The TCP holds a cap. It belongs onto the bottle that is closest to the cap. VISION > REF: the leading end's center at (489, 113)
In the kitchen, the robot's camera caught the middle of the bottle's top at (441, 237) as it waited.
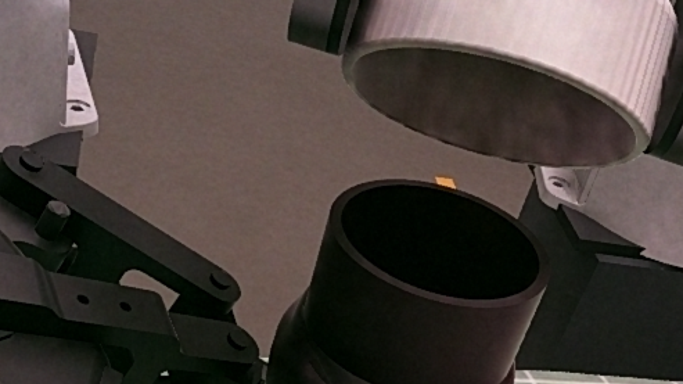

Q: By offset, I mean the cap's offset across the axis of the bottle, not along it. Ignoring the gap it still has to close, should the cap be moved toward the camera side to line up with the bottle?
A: No

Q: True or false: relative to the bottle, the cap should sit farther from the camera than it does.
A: True

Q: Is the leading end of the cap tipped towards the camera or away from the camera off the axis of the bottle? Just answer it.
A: towards

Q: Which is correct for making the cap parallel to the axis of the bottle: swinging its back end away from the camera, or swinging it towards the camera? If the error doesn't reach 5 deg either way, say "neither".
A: towards
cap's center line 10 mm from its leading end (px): (511, 40)
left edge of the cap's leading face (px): (339, 71)
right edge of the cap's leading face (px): (642, 156)

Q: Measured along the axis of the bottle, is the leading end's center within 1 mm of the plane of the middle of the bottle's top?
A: no
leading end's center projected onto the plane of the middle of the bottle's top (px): (439, 254)
